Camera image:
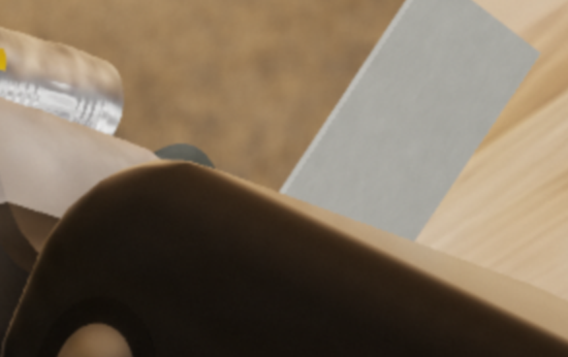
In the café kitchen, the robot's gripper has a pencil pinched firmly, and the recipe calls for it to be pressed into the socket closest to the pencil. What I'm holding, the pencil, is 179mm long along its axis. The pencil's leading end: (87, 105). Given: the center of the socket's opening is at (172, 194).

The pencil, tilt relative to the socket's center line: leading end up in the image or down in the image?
Up
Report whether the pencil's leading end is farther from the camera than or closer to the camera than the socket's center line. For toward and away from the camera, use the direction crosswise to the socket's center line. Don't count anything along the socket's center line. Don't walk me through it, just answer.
Closer
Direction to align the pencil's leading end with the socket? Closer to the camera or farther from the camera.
Farther
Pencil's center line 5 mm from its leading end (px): (45, 94)
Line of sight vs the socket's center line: 38°
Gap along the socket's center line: 34.6 mm
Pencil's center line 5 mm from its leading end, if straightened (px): (48, 86)
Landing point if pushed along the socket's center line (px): (312, 215)
